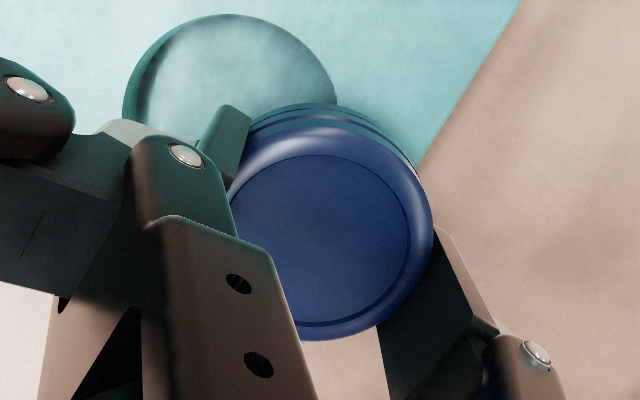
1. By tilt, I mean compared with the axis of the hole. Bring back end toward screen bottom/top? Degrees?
Toward screen top, 5.1°
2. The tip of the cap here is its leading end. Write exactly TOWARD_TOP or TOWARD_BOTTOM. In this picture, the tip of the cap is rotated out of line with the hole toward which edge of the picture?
TOWARD_TOP
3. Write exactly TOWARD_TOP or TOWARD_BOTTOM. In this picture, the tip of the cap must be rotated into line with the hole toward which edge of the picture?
TOWARD_BOTTOM
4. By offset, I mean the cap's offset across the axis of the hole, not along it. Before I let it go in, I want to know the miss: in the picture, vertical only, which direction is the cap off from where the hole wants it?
Down
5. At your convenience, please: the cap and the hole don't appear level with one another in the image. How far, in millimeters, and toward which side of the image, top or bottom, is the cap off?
Toward the bottom, 16.1 mm
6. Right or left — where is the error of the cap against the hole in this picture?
Right
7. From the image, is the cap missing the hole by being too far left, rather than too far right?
No
